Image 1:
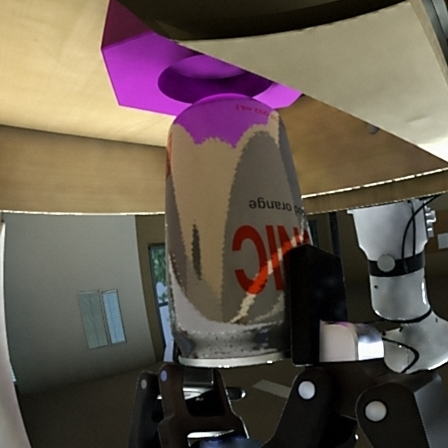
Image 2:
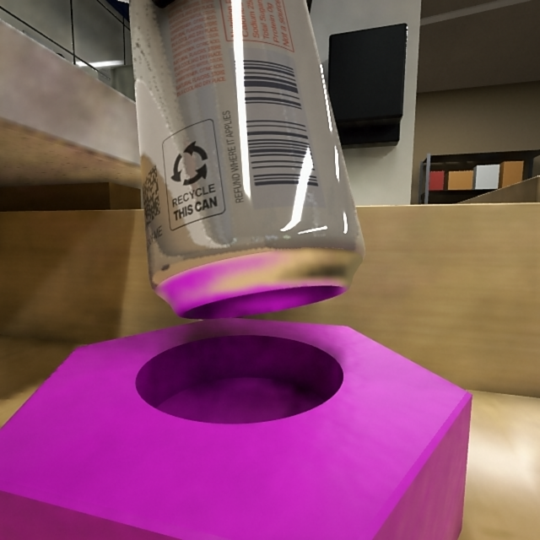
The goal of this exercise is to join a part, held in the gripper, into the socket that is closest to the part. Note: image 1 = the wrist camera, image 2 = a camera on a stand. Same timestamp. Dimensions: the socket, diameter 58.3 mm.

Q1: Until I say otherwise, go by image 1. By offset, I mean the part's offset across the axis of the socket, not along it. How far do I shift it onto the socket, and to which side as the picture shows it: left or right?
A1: 3.3 mm to the left
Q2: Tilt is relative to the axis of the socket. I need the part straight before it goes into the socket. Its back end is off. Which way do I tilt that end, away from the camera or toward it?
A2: Away from the camera.
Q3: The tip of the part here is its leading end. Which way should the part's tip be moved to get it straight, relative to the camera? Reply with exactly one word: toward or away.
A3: toward
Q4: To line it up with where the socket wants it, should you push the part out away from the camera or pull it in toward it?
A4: Pull in
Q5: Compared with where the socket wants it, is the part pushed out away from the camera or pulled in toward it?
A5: Pushed out
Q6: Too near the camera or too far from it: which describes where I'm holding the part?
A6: Too far from it.
